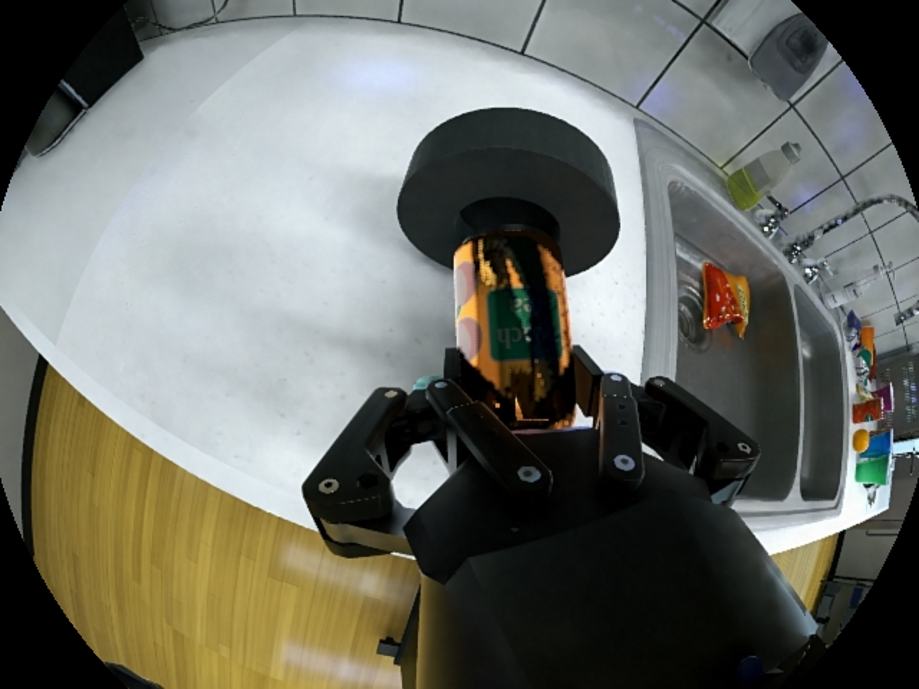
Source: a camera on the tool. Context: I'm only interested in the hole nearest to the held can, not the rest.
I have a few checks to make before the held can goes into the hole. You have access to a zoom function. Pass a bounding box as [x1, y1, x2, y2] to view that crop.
[330, 140, 730, 540]
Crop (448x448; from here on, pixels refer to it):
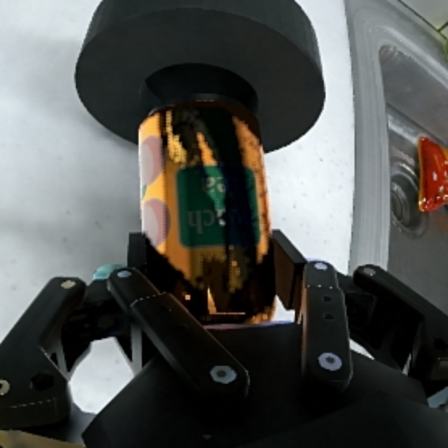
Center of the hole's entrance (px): (198, 103)
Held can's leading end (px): (197, 116)
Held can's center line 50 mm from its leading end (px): (205, 218)
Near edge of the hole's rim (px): (201, 63)
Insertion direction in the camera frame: [0.14, -0.95, 0.27]
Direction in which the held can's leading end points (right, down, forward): [-0.04, -0.99, 0.16]
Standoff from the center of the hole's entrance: 6.4 mm
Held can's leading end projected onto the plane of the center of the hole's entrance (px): (198, 106)

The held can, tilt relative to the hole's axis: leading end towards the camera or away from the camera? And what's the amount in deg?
Towards, 8°

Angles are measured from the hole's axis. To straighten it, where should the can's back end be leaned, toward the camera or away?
It should be leaned toward the camera.

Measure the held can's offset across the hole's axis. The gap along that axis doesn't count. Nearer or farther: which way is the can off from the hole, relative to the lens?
Farther

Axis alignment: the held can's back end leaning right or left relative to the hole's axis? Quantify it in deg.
Right, 9°
